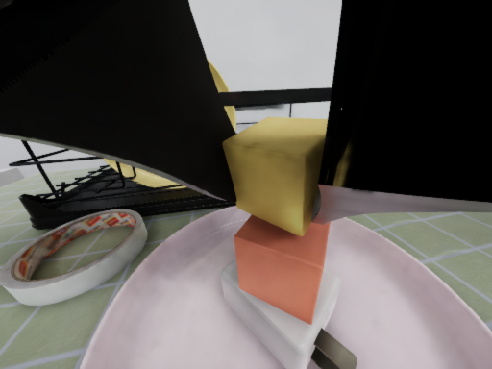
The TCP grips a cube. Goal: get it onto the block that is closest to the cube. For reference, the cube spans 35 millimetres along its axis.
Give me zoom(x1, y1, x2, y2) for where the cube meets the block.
zoom(160, 100, 370, 310)
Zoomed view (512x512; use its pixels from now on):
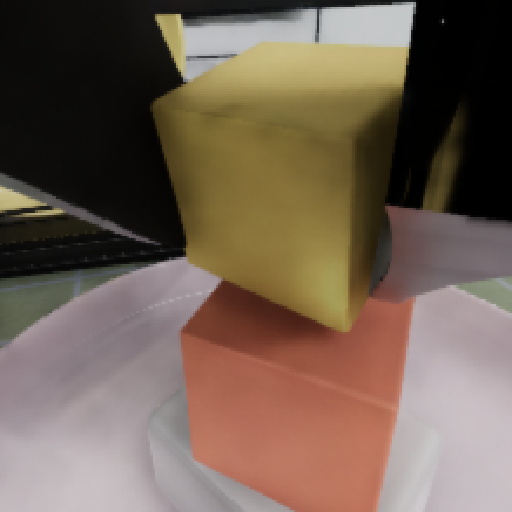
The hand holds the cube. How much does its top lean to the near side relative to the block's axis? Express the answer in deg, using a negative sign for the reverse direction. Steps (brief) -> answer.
If it were straight, the cube would be seen about 60° from end-on
It's seen about 49° from end-on
Its top leans 60 - 49 = 11° to the near side, so its leading end points to the far side
Final answer: +11
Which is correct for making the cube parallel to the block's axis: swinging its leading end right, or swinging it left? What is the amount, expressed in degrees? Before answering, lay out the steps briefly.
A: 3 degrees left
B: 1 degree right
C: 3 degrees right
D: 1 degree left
Leading end at (301, 241)
30 mm back along its center line: (296, 102)
If it were straight, that would be at (309, 92)
The difference has a component of 11.2 px left
At about 6.1 px/mm, that's 11.2 / 6.1 = 1.8 mm
Its top leans asin(1.8 / 30) = 3° that way, so its leading end points right
Final answer: A
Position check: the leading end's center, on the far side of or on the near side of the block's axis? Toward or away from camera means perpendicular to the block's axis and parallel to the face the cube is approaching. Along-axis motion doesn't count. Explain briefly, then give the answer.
Leading end at (301, 241), block at (307, 299)
Gap along the axis ≈ 6.0 mm
Pushed straight on, it lands at (300, 266)
Its miss has a component of 32.3 px to the far side
Scale that way ≈ 2.96 px/mm
Offset = 32.3 / 2.96 = 10.9 mm
Final answer: far side
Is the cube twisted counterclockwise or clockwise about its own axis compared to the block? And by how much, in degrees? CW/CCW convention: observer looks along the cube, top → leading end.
clockwise, 11 degrees
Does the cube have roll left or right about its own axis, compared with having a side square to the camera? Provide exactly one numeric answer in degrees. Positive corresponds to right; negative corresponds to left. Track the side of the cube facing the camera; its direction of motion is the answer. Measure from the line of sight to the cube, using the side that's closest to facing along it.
-30
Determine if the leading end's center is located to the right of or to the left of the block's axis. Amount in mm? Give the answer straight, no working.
left, 1.6 mm
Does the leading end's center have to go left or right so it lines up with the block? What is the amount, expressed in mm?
right, 1.6 mm
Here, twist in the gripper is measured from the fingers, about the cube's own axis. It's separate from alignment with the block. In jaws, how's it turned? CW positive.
+11°
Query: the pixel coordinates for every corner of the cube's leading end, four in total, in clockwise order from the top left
(185, 264), (273, 182), (417, 219), (347, 338)
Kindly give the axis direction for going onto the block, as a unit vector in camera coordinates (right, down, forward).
[0.05, 0.90, 0.43]
